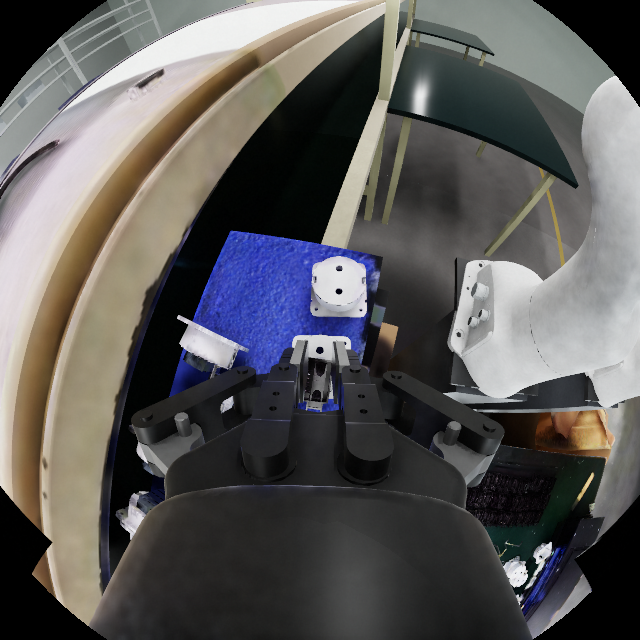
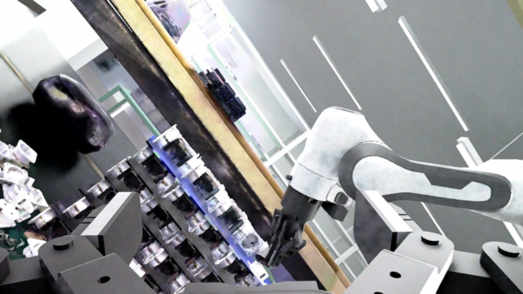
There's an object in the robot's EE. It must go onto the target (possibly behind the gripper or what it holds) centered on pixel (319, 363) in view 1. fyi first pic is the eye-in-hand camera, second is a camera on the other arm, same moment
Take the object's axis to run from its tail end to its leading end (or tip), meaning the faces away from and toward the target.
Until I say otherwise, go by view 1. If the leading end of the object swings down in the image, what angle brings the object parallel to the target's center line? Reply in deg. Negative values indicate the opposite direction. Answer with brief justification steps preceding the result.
Leading end at (317,381)
10 mm back along its center line: (316,385)
If it were straight, that would be at (315,380)
The difference has a component of 5.2 px down in the image
At about 1.6 px/mm, that's 5.2 / 1.6 = 3.2 mm
Its tail end leans asin(3.2 / 10) = 19° that way, so its leading end points up in the image
Answer: 19
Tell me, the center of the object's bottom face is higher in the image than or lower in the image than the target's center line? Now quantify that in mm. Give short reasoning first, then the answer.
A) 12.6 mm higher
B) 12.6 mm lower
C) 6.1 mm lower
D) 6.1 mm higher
Leading end at (317,381), target at (319,363)
Gap along the axis ≈ 6.3 mm
Pushed straight on, it lands at (317,382)
Its miss has a component of 18.3 px down in the image
Scale that way ≈ 1.45 px/mm
Offset = 18.3 / 1.45 = 12.6 mm
Answer: B
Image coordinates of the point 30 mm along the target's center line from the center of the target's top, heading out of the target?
(316,356)
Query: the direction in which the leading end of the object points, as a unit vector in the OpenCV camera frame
[0.01, -0.03, 1.00]
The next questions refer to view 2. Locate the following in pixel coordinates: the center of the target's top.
(262,267)
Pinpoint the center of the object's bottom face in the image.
(261,262)
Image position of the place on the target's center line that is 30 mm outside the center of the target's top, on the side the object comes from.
(274,258)
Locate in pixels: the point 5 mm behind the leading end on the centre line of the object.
(263,260)
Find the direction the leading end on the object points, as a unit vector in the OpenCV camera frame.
[-0.60, 0.79, 0.09]
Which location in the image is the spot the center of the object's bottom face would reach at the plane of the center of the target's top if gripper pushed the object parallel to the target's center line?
(259,263)
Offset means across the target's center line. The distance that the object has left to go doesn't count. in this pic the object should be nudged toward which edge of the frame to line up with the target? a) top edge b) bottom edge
b
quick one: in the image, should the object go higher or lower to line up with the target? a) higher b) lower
b
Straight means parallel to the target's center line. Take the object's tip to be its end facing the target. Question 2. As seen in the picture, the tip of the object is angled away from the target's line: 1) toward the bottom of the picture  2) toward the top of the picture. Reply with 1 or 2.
1
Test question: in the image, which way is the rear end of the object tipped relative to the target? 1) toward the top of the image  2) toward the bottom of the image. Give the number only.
1
